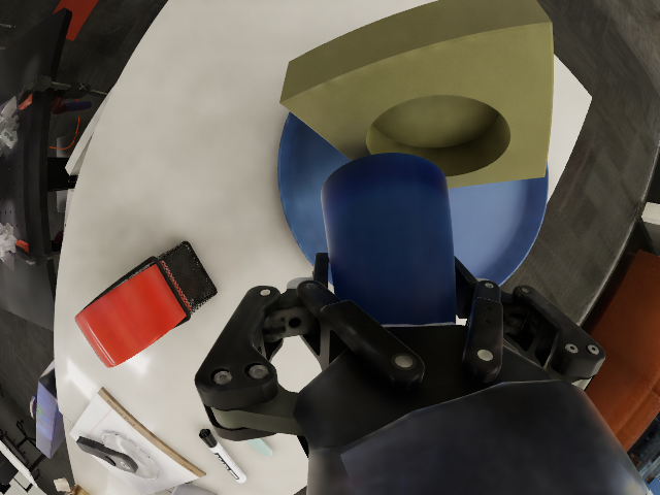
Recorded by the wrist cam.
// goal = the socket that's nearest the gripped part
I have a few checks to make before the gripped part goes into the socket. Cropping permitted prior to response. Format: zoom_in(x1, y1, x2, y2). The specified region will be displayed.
zoom_in(180, 60, 560, 440)
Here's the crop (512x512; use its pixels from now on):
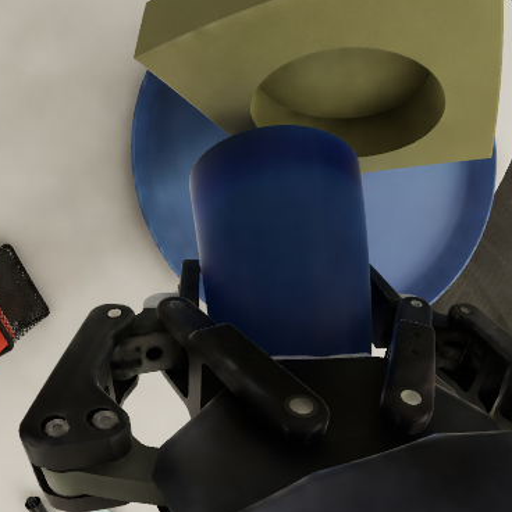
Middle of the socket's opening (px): [349, 113]
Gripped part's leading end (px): [275, 181]
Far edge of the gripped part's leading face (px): [283, 220]
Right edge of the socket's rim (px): [442, 116]
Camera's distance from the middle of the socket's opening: 15.6 cm
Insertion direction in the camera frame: [0.07, -0.97, 0.22]
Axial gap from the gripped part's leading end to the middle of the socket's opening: 15.9 mm
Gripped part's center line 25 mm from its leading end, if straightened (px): [274, 236]
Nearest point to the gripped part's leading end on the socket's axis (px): [352, 150]
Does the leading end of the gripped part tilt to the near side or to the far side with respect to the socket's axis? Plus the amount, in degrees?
10° to the far side
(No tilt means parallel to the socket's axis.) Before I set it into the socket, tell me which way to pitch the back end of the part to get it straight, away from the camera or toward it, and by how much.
Away from the camera by 10°
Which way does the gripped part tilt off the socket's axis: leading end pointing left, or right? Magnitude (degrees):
8° left
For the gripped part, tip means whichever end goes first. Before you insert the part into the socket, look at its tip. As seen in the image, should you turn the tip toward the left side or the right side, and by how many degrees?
The right side, 8 degrees
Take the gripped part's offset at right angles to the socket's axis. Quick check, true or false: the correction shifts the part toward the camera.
True
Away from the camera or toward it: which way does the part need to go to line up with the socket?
toward
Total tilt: 12°
